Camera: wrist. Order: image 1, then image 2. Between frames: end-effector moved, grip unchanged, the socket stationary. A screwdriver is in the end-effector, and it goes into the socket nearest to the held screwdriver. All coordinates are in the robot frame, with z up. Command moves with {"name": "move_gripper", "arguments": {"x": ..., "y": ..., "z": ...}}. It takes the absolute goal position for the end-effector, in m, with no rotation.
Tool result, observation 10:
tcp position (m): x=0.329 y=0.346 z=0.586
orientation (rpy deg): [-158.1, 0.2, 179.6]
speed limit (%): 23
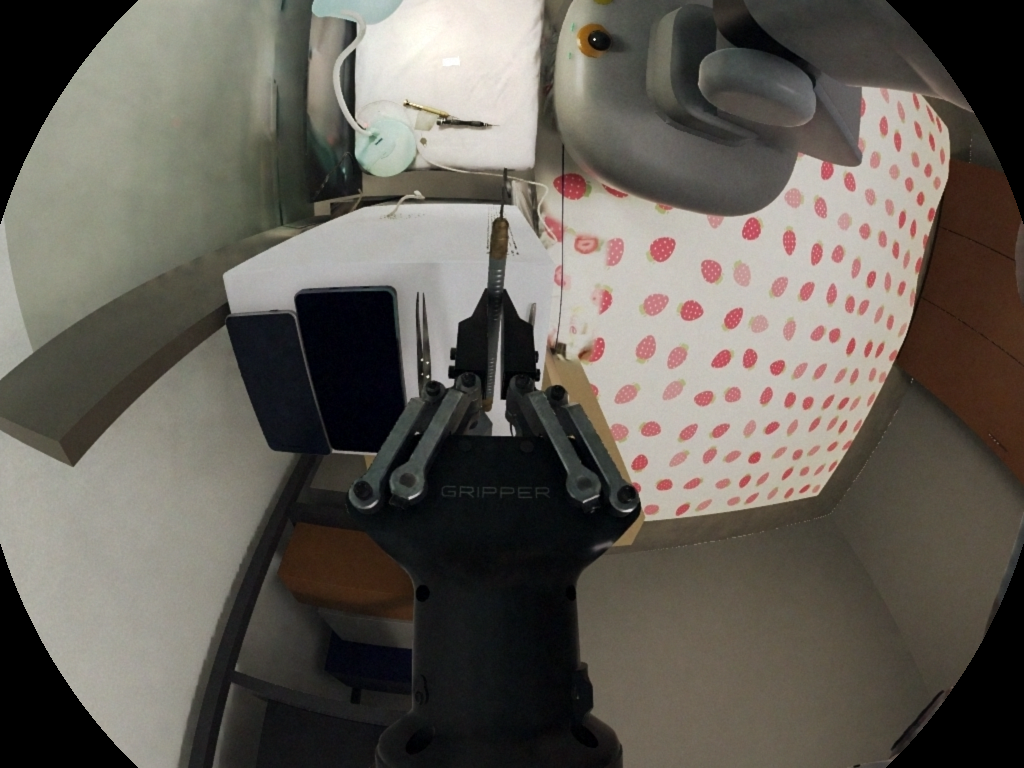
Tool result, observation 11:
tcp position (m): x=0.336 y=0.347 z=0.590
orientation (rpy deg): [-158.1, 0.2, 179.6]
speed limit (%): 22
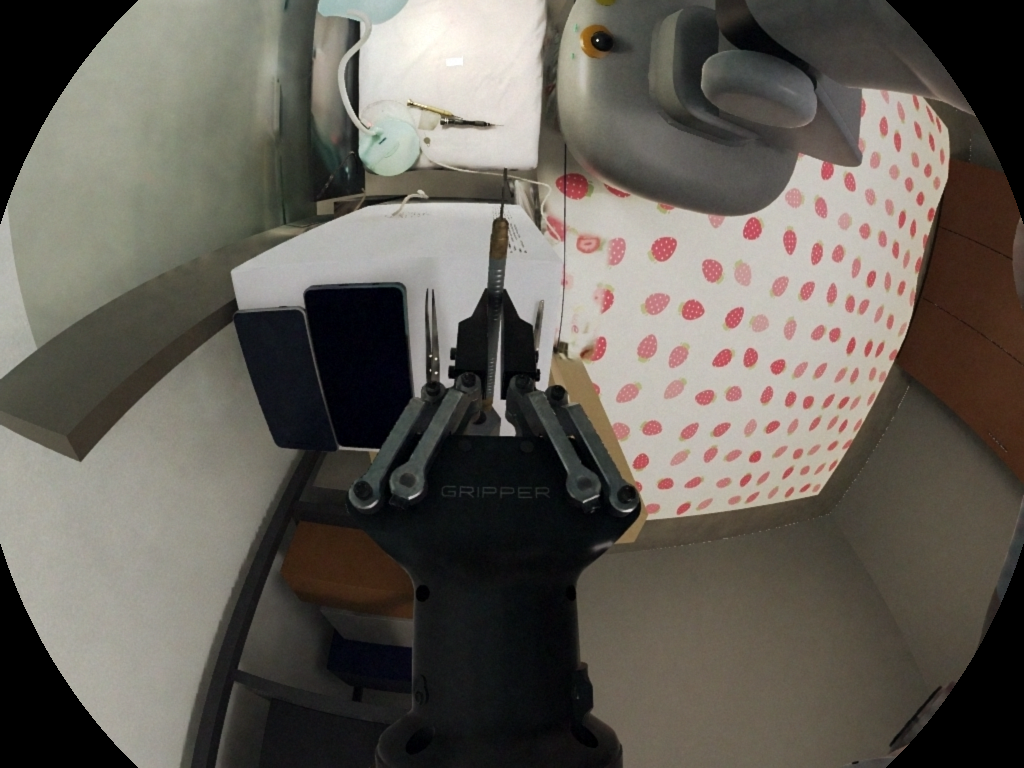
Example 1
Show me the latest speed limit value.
22%
